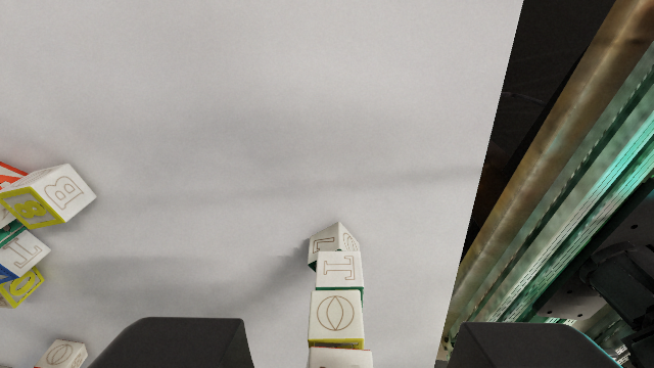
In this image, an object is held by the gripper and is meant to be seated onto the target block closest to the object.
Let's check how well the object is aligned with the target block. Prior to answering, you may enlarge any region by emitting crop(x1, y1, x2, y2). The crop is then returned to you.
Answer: crop(280, 258, 390, 368)
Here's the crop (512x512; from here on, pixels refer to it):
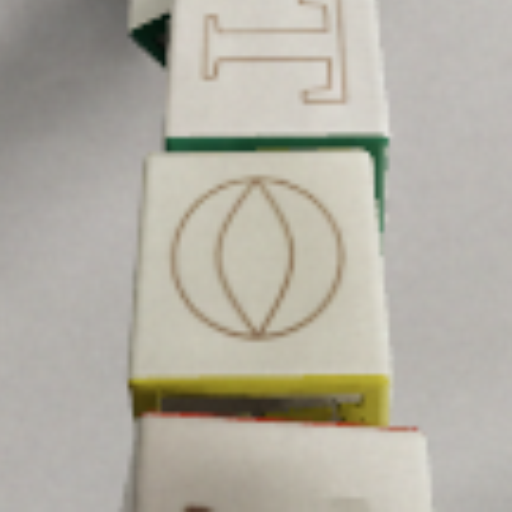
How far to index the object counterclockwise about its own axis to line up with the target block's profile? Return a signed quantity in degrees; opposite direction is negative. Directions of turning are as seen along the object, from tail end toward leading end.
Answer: 9
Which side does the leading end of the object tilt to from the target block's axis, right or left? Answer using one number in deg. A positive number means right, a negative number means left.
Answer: 1
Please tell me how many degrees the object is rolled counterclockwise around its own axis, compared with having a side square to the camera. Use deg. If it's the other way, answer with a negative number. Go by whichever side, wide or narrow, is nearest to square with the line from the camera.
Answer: -8
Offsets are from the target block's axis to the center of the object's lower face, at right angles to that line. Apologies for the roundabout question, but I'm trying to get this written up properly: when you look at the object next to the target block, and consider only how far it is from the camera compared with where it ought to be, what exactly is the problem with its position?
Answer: It's too close to the camera
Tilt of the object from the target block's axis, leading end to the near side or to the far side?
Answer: near side
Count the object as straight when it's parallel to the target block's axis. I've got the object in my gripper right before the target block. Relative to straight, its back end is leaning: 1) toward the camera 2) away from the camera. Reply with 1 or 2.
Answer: 2
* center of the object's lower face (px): (264, 462)
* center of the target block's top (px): (262, 449)
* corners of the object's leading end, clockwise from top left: (138, 406), (428, 423), (373, 510), (121, 496)
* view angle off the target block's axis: 64°
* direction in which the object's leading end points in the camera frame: [0.02, -0.67, 0.74]
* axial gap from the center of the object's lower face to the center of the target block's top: 5.0 mm
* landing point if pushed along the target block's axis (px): (263, 416)
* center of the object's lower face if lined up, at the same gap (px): (263, 494)
